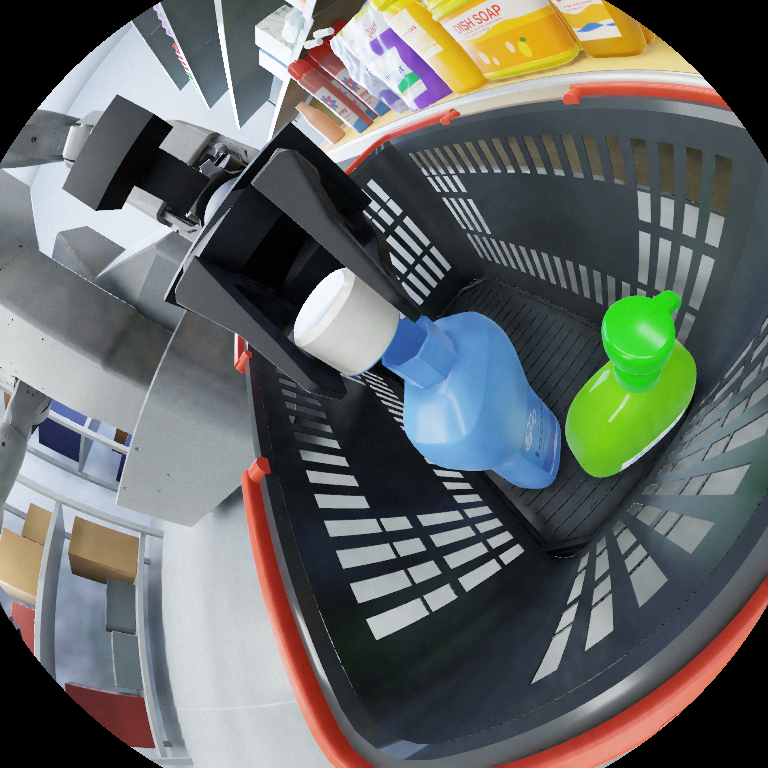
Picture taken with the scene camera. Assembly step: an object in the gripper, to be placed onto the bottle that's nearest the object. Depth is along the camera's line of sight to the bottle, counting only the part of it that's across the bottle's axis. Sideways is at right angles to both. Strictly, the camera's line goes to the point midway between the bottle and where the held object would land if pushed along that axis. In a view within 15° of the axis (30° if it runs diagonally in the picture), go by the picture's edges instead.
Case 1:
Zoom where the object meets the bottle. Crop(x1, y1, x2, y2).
crop(320, 280, 480, 440)
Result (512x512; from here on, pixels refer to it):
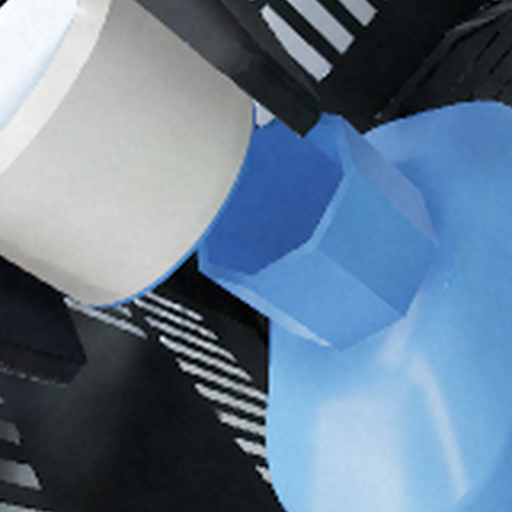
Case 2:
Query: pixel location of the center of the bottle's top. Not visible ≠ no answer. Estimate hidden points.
(269, 193)
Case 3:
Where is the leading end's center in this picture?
(153, 183)
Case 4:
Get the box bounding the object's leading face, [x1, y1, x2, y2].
[62, 69, 257, 308]
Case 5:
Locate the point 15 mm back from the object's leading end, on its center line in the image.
(45, 106)
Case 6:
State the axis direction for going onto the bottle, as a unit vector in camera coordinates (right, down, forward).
[0.66, 0.40, 0.63]
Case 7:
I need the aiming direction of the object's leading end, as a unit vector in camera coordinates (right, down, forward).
[0.68, 0.43, 0.59]
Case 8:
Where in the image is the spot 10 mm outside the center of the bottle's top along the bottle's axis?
(211, 148)
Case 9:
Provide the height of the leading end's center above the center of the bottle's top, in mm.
14
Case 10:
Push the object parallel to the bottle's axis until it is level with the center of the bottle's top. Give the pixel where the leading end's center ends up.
(237, 243)
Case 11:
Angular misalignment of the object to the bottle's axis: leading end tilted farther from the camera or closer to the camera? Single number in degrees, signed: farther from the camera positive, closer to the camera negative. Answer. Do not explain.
-3
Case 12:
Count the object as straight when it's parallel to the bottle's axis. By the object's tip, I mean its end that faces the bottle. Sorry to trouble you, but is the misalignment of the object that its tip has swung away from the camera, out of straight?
No
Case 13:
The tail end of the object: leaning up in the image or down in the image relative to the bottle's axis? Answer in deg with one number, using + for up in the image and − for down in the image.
0
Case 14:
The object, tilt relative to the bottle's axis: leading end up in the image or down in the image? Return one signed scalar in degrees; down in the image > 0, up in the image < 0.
0
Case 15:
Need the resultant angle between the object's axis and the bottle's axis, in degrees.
3
